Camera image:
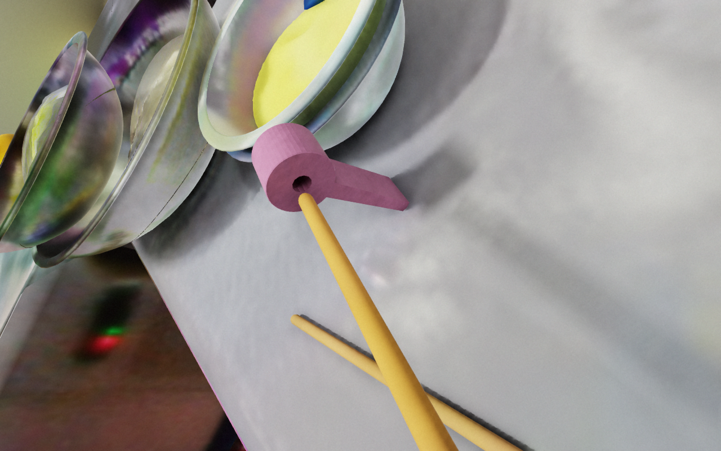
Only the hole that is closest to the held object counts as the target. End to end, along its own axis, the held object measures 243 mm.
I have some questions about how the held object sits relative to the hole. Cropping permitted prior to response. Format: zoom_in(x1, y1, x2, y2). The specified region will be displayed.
zoom_in(240, 160, 340, 260)
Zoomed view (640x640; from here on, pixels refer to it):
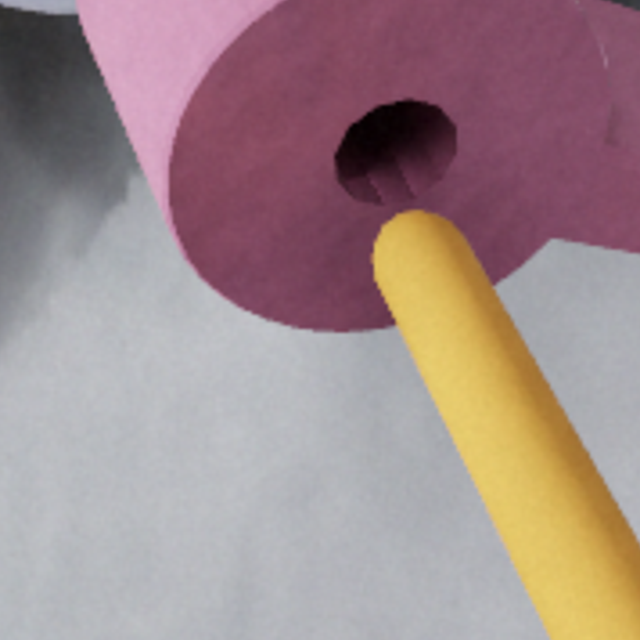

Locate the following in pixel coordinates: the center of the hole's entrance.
[396, 153]

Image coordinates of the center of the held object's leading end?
[412, 244]

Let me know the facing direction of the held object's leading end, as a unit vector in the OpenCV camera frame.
[-0.38, -0.55, 0.74]

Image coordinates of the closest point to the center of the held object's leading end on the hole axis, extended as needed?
[436, 226]

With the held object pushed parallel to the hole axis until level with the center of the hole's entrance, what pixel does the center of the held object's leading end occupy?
[373, 170]

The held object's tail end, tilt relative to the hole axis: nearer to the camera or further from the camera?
nearer

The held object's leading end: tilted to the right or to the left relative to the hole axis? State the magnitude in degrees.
left, 0.1°

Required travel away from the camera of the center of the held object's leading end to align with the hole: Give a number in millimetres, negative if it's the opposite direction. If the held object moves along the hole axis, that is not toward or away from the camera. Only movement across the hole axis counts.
-0.4
